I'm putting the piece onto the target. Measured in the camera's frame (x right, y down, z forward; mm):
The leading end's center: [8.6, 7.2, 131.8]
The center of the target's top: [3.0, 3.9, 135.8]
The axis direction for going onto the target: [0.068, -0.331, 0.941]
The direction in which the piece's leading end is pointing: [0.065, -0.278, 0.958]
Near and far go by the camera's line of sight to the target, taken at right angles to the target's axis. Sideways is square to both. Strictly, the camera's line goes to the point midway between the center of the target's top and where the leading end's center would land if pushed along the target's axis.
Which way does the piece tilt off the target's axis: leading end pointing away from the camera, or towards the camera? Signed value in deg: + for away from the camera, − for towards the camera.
3
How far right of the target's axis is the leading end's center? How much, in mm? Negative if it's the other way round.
6
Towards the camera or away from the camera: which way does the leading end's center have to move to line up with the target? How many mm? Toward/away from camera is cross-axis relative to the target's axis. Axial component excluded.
2 mm towards
